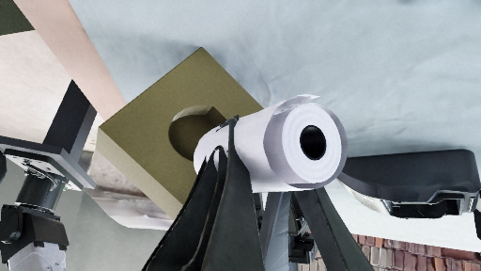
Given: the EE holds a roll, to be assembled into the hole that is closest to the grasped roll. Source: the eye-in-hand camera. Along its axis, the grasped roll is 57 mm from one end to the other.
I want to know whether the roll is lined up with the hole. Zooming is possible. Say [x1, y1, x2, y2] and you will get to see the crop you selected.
[160, 21, 410, 271]
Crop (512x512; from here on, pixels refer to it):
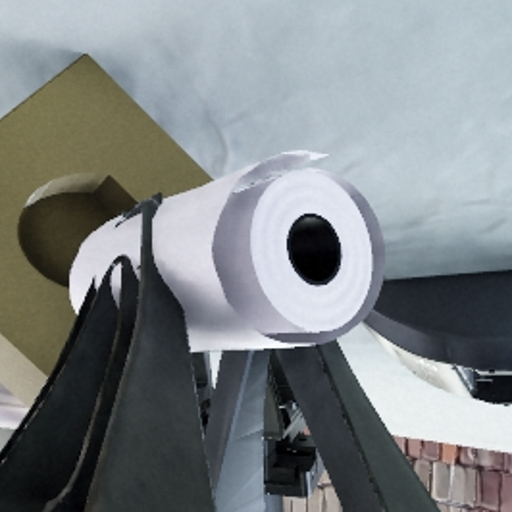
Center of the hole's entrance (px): [88, 232]
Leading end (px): [143, 283]
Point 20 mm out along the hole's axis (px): [114, 207]
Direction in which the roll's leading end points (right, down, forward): [-0.50, 0.17, 0.85]
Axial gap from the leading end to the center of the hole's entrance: 26.6 mm
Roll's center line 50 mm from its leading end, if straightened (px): [261, 208]
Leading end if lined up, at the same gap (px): [124, 197]
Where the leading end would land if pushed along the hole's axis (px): [104, 307]
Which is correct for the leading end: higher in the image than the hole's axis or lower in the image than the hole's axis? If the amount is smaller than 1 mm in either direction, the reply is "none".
Lower
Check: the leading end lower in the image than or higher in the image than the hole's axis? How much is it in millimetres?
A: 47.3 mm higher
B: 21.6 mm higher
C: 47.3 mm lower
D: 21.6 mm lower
D
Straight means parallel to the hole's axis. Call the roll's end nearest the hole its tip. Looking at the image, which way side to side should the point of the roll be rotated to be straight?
Right
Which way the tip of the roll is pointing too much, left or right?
It points too much to the left.
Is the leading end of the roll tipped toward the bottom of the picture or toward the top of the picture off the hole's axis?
Up
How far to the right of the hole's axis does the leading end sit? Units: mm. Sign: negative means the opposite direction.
5.5
